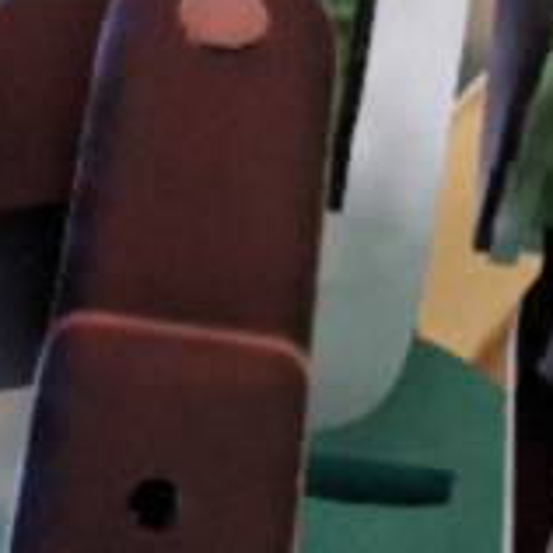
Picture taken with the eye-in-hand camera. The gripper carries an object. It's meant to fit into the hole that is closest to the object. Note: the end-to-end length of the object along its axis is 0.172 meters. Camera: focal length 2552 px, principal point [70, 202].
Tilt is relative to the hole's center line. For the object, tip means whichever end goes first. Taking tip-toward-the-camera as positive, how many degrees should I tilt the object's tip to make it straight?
5 degrees

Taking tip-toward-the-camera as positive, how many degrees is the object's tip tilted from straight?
-5 degrees

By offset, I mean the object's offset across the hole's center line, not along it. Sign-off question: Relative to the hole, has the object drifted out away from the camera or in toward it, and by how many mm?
Out away from the camera, 4.1 mm

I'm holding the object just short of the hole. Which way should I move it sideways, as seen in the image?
Right.

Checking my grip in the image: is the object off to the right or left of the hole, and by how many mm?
Left, 5.0 mm

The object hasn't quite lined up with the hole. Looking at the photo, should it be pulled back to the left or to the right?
It should be pulled back to the right.
